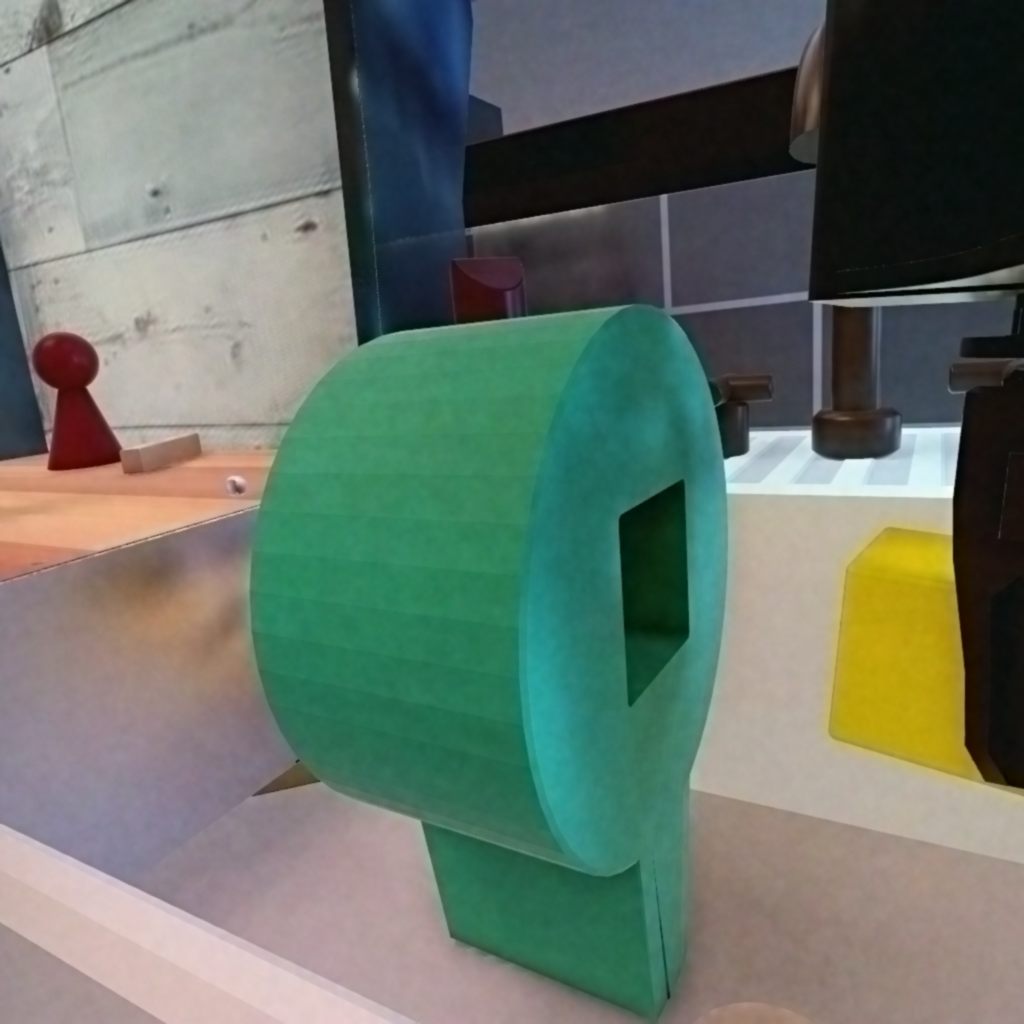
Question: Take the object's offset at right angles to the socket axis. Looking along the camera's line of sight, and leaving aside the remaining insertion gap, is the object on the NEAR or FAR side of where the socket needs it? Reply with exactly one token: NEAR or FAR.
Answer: FAR

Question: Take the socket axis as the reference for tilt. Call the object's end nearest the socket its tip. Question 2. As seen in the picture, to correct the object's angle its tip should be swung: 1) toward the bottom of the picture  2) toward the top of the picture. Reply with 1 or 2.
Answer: 1

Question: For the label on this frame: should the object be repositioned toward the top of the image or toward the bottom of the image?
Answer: Top

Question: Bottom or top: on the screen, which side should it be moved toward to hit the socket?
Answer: top

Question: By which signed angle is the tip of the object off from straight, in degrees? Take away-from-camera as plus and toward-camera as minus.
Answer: +4.3°
